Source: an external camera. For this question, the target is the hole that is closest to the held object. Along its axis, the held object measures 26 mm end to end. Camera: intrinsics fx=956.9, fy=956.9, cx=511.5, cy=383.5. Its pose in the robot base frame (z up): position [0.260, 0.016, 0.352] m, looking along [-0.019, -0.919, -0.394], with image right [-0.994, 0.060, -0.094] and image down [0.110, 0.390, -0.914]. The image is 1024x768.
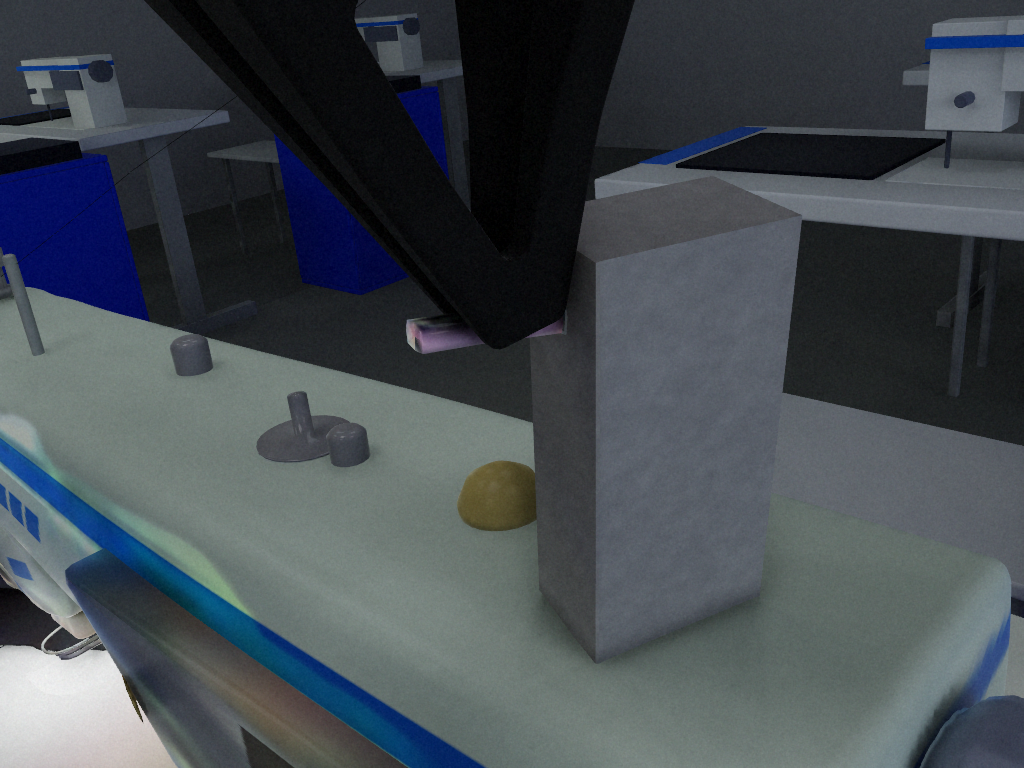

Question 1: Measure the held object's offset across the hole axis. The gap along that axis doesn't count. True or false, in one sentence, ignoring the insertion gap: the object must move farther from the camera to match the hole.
True, it must move farther from the camera.

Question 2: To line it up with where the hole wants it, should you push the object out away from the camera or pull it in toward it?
Push out

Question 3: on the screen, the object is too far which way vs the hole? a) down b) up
a

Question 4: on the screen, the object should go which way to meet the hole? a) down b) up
b

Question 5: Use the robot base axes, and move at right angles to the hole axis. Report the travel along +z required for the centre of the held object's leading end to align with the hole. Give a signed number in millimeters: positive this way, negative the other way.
0.5

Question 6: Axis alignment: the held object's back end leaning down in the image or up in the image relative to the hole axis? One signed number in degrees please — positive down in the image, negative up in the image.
-5

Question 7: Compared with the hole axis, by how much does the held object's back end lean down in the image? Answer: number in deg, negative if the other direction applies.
-5

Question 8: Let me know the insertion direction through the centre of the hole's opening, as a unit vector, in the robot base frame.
[-0.93, -0.36, 0.00]

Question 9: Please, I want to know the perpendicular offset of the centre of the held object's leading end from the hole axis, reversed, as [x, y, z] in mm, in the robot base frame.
[1.2, -3.0, 0.5]

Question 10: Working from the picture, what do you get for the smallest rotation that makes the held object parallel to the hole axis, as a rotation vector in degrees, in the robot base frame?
[-2, 5, -1]
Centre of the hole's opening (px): (551, 308)
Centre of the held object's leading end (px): (554, 316)
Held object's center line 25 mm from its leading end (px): (419, 336)
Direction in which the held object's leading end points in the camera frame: [0.90, -0.16, 0.40]

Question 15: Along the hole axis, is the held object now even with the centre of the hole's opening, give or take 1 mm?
Yes
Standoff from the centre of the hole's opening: 0.9 mm
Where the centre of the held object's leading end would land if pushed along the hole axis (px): (559, 315)
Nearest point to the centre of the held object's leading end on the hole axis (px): (546, 309)
